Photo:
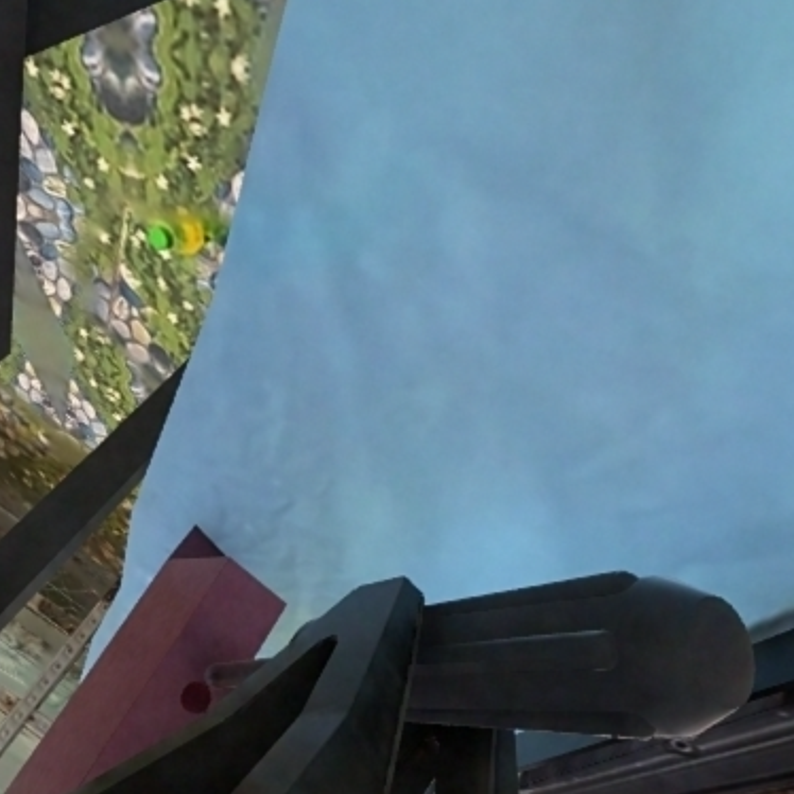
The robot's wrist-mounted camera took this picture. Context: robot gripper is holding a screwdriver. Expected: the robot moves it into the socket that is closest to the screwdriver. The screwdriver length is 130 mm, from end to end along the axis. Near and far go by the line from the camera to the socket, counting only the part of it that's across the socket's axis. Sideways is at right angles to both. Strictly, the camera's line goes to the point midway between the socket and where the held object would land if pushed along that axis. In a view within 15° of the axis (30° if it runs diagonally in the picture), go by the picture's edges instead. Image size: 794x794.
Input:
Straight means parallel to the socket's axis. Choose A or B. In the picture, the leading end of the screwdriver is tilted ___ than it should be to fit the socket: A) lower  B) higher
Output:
A

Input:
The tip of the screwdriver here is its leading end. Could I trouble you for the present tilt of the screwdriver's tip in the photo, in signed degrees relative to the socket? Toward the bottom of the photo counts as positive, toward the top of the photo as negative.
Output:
+8°

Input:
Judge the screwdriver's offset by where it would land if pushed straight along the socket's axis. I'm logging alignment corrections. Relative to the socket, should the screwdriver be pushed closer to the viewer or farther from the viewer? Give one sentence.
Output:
It should be pushed closer to the viewer.

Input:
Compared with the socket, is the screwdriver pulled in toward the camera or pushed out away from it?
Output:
Pushed out

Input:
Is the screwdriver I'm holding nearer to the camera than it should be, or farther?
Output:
It's farther than it should be.

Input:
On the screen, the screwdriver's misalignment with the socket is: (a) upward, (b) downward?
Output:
(a) upward

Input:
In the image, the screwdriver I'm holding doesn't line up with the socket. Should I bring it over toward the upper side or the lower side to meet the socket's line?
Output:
lower
